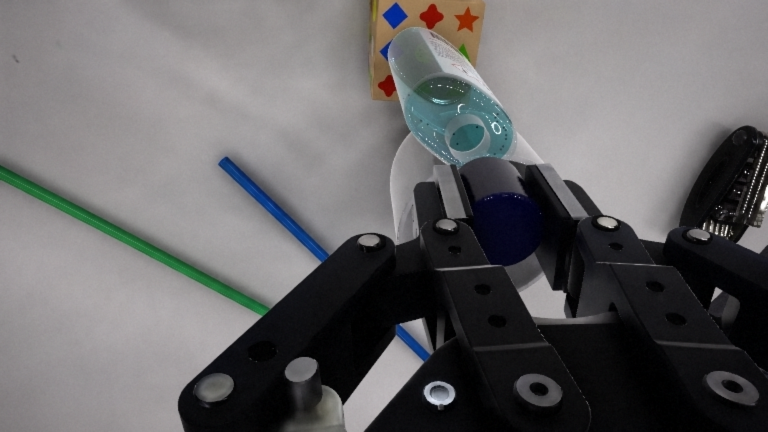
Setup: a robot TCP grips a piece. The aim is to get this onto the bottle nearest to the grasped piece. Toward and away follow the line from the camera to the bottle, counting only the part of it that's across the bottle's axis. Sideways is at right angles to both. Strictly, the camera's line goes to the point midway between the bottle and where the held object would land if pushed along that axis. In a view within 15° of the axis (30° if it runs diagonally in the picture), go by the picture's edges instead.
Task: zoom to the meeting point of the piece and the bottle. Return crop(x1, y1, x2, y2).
crop(380, 70, 560, 250)
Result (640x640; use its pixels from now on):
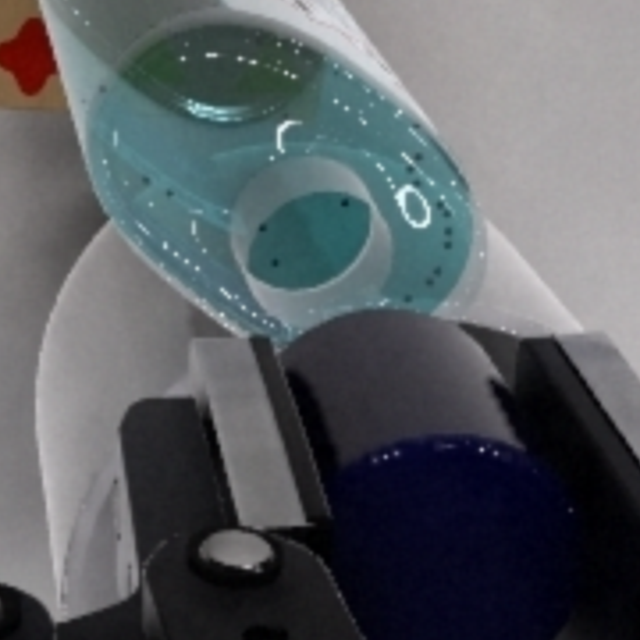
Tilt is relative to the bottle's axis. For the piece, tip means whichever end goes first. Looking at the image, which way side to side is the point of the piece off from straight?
Right
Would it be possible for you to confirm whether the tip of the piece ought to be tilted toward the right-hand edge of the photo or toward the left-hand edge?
It ought to be tilted toward the left-hand edge.
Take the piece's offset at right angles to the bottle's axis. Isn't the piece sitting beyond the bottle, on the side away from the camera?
Yes
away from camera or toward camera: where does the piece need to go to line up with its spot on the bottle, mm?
toward camera, 3 mm
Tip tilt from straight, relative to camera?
3° away from the camera.
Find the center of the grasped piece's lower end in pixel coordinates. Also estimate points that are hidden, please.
(372, 428)
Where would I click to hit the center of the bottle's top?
(302, 225)
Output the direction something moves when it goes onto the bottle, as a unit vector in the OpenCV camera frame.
[-0.08, -0.52, 0.85]
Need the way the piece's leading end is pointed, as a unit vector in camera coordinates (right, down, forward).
[-0.02, -0.49, 0.87]
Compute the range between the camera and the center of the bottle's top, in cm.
20.7 cm
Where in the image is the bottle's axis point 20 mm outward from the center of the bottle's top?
(345, 304)
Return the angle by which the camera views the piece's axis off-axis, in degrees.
29°
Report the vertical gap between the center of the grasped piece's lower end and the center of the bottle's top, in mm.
37 mm
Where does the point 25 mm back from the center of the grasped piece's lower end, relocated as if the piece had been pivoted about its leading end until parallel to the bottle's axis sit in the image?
(447, 578)
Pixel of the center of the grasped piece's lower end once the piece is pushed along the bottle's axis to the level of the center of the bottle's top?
(290, 262)
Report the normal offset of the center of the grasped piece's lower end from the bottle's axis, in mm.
4 mm
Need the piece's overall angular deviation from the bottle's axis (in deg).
4°
